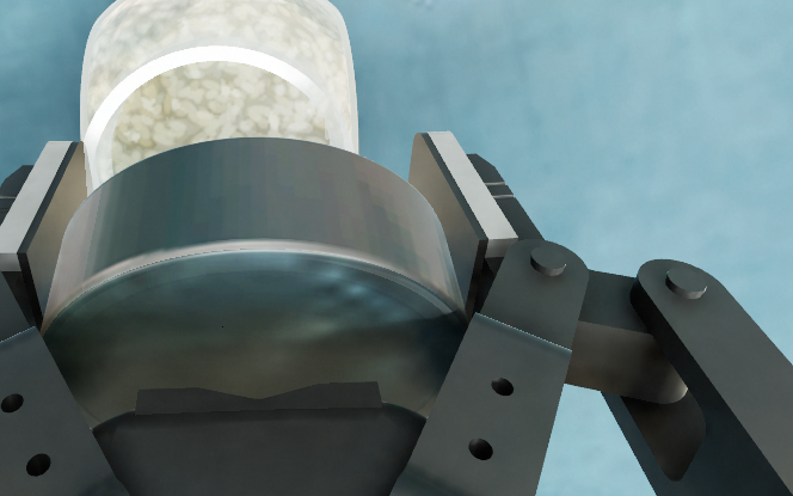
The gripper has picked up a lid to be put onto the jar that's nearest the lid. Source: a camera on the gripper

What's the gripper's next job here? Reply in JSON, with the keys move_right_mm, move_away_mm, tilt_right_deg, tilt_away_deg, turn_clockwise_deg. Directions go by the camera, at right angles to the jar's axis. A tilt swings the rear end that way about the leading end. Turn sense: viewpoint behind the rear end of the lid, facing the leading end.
{"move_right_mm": -7.4, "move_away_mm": -5.7, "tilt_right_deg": -1, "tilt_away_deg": -28, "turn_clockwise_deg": 0}
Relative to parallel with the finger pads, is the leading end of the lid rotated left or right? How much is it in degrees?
1 degree right
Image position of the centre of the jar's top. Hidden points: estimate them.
(218, 186)
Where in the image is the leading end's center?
(254, 272)
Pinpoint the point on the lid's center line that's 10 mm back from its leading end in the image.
(255, 324)
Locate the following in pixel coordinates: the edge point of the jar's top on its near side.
(221, 44)
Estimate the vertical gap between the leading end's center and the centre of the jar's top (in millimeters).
29.4
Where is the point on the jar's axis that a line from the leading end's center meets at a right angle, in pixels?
(212, 241)
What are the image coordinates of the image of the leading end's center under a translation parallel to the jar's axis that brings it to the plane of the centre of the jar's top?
(252, 211)
